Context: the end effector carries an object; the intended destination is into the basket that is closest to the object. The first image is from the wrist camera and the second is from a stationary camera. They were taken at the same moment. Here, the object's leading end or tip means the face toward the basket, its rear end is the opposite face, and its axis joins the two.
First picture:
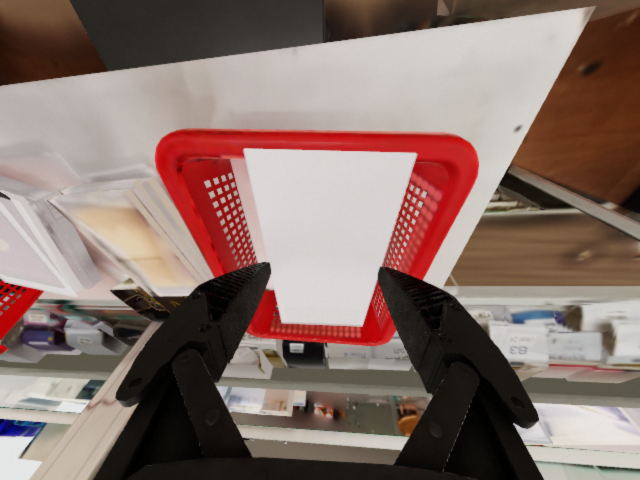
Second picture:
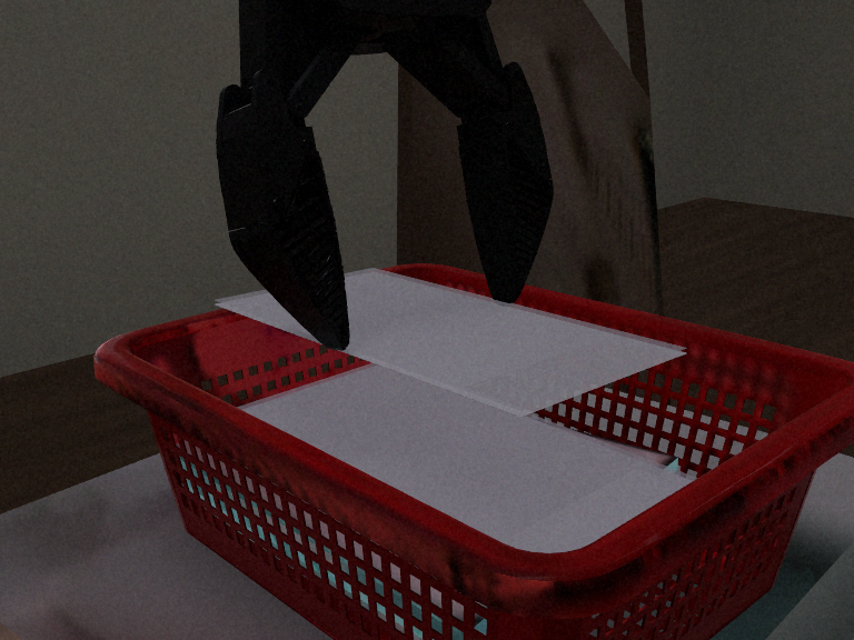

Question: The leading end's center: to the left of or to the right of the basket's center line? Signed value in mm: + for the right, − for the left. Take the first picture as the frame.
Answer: +9
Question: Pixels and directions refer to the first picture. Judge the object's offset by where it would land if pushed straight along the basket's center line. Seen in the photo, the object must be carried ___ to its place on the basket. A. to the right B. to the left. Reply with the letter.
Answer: B
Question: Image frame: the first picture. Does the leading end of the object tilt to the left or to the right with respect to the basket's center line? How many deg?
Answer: left, 1°
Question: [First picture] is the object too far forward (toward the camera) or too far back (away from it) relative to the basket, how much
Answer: too far forward, 28 mm
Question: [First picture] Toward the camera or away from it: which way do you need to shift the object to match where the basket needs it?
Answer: Away
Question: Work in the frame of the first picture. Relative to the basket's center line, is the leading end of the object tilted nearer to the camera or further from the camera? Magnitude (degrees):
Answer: further, 1°
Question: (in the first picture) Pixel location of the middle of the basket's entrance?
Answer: x=312, y=284
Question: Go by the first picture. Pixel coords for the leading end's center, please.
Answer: x=324, y=268
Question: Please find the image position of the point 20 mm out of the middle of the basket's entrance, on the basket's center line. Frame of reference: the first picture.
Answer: x=310, y=303
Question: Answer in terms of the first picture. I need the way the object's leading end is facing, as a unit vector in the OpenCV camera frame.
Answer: [0.03, -0.62, 0.78]
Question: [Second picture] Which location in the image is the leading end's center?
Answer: x=429, y=326
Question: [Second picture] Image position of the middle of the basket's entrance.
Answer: x=460, y=361
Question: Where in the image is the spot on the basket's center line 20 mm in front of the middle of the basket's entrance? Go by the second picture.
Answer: x=460, y=308
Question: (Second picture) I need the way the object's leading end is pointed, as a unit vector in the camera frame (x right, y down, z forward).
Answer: [0.00, 0.96, 0.28]
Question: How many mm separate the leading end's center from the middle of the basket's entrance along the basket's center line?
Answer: 4 mm
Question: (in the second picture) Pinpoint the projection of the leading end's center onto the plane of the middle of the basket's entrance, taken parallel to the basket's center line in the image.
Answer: x=429, y=337
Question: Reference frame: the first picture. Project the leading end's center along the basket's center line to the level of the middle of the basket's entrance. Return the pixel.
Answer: x=324, y=264
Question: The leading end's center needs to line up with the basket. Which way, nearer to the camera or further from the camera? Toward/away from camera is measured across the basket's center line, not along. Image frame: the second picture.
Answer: nearer
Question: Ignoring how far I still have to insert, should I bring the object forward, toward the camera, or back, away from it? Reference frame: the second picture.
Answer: I should bring it forward.
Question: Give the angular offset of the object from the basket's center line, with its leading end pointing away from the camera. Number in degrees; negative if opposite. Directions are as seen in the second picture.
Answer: -2
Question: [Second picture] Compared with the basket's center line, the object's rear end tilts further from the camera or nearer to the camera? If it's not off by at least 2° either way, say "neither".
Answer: neither
